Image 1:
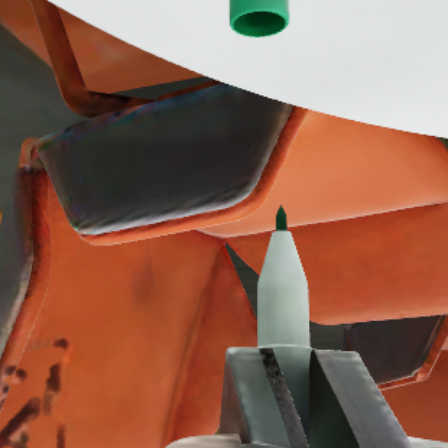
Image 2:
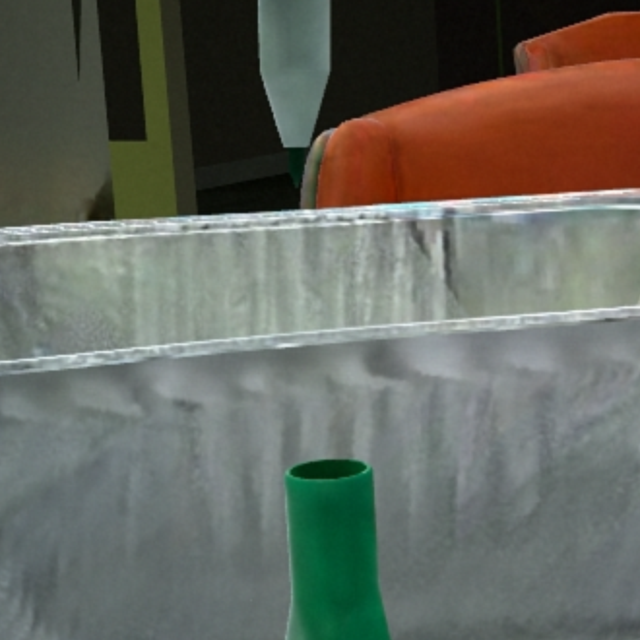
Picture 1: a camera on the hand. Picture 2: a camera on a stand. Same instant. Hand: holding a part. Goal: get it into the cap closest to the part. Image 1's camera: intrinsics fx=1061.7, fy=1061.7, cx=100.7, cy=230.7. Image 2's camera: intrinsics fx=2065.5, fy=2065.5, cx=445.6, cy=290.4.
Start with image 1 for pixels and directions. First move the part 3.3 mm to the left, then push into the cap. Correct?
No. Tilt the part's back end 3° nearer to the camera, pivoting on its leading end. Then make that move, and push it straight in.
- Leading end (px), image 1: (281, 203)
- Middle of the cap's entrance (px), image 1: (259, 24)
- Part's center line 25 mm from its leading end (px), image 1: (283, 350)
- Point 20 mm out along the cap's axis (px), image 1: (260, 127)
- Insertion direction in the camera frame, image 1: [0.03, -0.96, 0.29]
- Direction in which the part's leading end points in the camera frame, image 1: [0.02, -0.97, 0.24]
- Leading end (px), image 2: (296, 188)
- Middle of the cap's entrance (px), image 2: (328, 469)
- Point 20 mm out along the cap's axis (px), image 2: (317, 306)
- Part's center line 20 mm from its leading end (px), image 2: (294, 19)
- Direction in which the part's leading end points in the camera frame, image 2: [0.01, 0.99, 0.13]
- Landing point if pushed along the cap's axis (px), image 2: (314, 464)
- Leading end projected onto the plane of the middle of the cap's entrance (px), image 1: (277, 24)
